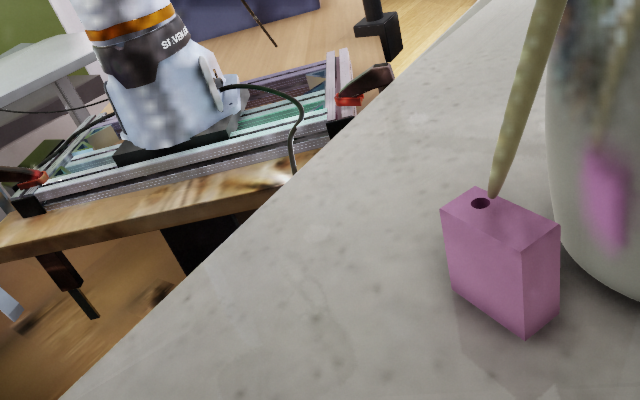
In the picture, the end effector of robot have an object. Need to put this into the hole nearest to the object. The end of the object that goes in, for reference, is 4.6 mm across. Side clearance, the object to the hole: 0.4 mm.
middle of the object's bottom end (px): [491, 197]
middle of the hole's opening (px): [480, 203]
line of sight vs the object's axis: 47°
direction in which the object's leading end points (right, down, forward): [0.04, 0.69, 0.72]
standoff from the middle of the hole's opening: 1.9 mm
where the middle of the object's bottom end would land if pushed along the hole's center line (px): [491, 202]
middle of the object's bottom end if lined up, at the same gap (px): [479, 197]
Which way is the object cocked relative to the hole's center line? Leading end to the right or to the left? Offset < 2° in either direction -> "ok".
left
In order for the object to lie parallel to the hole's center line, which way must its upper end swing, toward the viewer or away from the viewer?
away
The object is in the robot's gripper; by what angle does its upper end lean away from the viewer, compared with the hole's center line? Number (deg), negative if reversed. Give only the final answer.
-9
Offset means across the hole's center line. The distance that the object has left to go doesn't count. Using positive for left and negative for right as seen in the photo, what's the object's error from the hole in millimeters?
-3.1 mm
